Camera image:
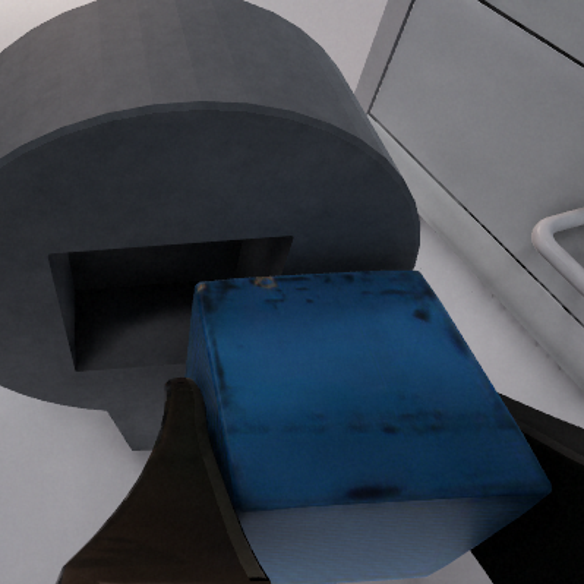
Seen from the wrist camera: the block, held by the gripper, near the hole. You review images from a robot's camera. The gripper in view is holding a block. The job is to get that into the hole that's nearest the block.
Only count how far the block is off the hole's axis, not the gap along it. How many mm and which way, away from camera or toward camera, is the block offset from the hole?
14 mm away from the camera.
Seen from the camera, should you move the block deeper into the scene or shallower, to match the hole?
Shallower
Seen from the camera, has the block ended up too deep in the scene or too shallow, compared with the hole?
Too deep
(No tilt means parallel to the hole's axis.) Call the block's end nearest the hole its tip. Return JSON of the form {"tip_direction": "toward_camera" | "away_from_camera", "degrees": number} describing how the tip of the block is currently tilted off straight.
{"tip_direction": "away_from_camera", "degrees": 6}
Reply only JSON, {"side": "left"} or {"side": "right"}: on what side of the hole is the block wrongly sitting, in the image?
{"side": "right"}
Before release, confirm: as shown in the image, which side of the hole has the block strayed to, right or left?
Right
